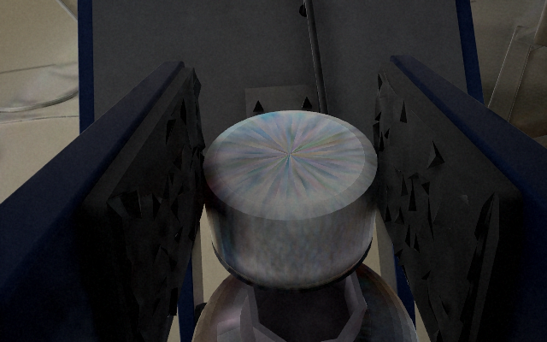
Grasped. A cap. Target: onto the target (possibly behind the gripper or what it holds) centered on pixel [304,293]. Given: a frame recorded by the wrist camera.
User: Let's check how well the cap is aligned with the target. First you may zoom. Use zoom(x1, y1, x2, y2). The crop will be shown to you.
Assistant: zoom(150, 22, 470, 342)
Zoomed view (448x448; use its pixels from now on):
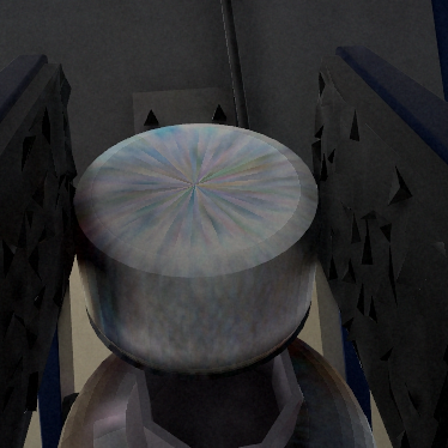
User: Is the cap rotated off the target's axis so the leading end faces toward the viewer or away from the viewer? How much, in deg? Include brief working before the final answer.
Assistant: If it were straight, the cap would be seen about 32° from end-on
It's seen about 43° from end-on
Its top leans 43 - 32 = 11° away from the viewer, so its leading end points toward the viewer
Answer: 11 degrees toward
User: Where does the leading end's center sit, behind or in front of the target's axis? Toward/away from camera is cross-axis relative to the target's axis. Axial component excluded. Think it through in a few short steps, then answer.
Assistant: Leading end at (197, 286), target at (215, 379)
Gap along the axis ≈ 18.1 mm
Pushed straight on, it lands at (198, 345)
Its miss has a component of 33.9 px away from the viewer
Scale that way ≈ 5.77 px/mm
Offset = 33.9 / 5.77 = 5.9 mm
Answer: behind
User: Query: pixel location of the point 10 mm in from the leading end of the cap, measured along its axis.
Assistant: (195, 234)
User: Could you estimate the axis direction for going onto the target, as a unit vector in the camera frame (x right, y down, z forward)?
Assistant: [0.04, 0.62, 0.78]
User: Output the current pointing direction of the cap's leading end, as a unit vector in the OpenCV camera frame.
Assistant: [0.05, 0.76, 0.64]
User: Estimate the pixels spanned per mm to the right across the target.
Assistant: 6.4
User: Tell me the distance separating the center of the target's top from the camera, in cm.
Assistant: 11.2 cm
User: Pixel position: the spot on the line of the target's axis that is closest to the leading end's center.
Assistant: (216, 323)
